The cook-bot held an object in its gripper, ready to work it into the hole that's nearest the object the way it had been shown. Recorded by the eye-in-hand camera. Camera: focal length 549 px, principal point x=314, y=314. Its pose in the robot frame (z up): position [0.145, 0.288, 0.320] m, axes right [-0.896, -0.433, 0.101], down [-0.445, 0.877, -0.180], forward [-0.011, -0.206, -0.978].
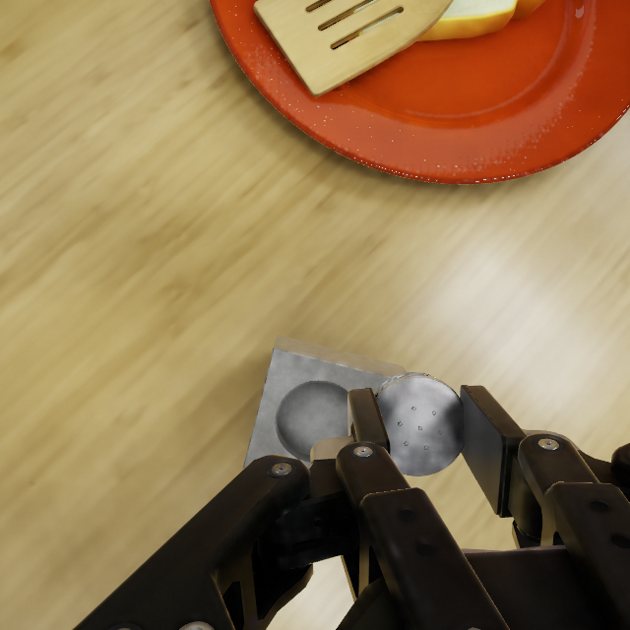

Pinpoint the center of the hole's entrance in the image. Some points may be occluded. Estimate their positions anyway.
x=318, y=422
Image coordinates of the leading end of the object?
x=413, y=420
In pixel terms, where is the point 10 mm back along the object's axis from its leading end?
x=420, y=427
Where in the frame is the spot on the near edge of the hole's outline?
x=306, y=381
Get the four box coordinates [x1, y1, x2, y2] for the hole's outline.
[275, 380, 361, 462]
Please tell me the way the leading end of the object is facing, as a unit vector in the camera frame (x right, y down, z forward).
[-0.02, -0.02, 1.00]
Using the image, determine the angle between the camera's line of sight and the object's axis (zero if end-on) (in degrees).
16
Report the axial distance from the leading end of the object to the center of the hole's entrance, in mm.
33.7
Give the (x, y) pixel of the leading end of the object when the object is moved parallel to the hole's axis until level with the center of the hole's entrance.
x=396, y=388
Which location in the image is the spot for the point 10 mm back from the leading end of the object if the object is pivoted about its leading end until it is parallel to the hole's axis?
x=419, y=432
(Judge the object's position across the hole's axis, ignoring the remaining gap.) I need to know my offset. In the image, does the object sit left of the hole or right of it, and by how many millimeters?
Right of it, 31.6 mm
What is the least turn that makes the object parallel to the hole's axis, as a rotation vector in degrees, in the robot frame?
[-8, -3, 1]
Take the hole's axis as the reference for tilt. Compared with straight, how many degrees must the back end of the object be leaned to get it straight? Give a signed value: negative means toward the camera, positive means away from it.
+8°
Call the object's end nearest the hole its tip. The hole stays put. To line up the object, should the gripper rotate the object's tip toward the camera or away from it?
Rotate the tip 8° toward the camera.
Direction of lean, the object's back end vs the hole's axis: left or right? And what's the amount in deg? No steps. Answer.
3° right
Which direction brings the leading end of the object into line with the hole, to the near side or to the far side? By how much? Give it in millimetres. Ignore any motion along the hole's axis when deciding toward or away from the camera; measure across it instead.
5.0 mm to the far side
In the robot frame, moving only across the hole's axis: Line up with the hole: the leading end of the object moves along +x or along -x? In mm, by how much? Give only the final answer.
20.3 mm +x
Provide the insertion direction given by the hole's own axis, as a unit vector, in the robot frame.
[0.08, -0.34, -0.94]
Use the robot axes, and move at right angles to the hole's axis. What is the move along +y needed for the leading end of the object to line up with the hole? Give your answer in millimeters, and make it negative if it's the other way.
23.7
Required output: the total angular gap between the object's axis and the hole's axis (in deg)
9
